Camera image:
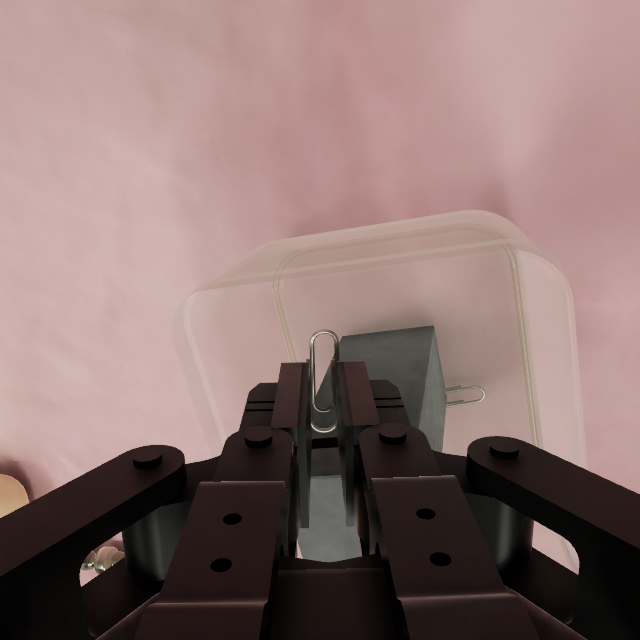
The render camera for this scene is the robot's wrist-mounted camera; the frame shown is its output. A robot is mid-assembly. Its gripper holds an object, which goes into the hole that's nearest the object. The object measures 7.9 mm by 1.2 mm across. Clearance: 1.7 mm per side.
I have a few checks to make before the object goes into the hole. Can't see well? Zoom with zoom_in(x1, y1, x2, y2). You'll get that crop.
zoom_in(240, 330, 460, 550)
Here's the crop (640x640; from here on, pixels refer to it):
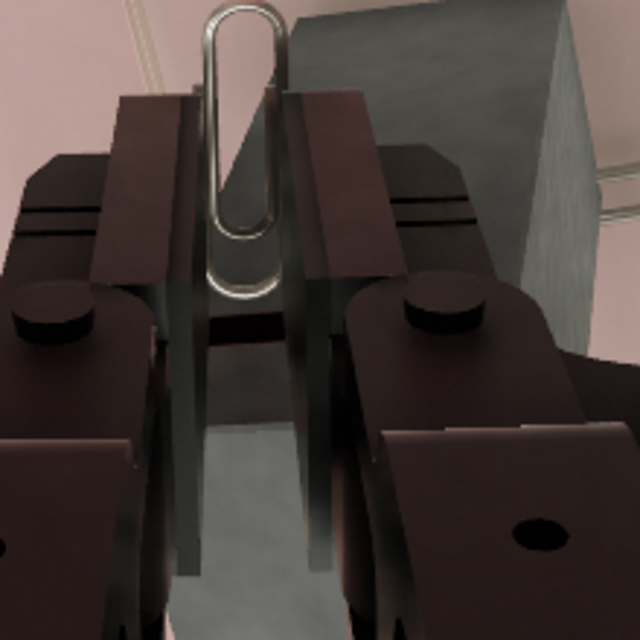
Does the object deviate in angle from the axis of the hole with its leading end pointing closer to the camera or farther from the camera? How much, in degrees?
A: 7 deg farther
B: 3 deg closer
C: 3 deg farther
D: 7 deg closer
C
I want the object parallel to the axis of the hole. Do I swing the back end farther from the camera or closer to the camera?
Farther
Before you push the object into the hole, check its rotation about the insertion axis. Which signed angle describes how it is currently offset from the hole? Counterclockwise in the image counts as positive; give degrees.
+15°
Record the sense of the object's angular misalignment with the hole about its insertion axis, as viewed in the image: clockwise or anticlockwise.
anticlockwise
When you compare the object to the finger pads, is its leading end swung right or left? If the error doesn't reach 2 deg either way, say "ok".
ok
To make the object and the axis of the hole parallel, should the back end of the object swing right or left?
Left
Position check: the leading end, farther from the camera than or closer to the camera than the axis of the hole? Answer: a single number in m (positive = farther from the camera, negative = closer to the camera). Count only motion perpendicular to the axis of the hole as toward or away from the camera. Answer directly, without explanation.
-0.0052
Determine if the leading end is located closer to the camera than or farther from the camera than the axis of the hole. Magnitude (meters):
0.0052 m closer
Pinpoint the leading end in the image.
(245, 298)
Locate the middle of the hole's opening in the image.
(260, 327)
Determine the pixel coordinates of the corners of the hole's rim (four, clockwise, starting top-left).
(206, 317), (325, 308), (316, 338), (194, 346)
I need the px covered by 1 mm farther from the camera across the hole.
5.9
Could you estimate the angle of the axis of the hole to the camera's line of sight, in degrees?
58
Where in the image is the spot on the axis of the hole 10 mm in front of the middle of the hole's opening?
(235, 233)
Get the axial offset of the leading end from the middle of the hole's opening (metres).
0.0064
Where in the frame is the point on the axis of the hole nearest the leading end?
(244, 267)
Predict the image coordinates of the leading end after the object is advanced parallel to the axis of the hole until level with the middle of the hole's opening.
(262, 360)
